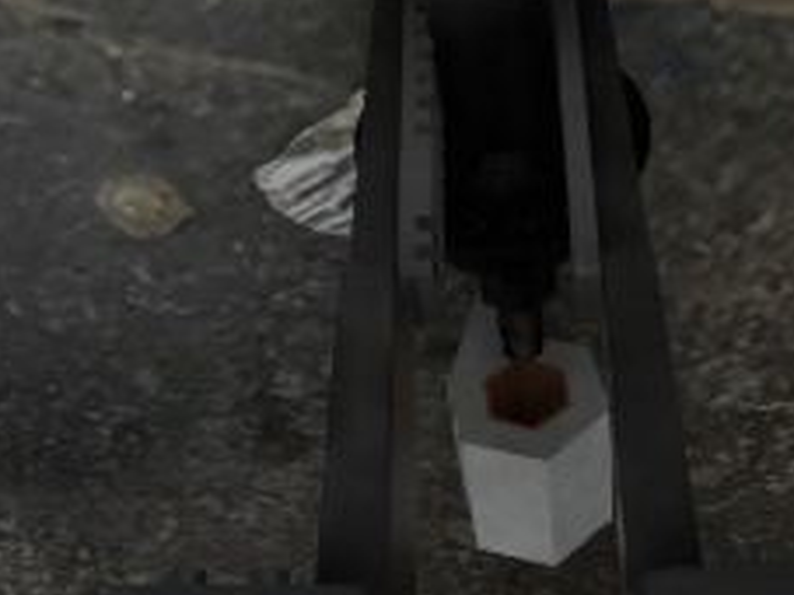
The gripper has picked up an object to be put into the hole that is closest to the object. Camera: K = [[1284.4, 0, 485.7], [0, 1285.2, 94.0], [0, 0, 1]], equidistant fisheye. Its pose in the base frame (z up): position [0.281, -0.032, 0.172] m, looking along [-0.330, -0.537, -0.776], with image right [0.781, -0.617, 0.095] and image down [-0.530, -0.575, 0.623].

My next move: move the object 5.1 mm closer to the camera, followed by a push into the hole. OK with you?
No. Swing the object's back end 6 deg farther from the camera, pivoting on its leading end. Then make that move, and slide it straight in.
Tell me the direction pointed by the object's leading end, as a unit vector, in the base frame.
[-0.55, -0.83, -0.10]
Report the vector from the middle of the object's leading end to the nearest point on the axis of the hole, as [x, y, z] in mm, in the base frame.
[-0.2, 0.1, 5.1]
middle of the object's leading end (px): (522,347)
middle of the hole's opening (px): (526,393)
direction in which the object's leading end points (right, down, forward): [0.08, 0.71, 0.70]
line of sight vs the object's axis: 34 deg
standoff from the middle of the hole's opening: 6.7 mm
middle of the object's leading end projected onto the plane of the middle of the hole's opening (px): (524,371)
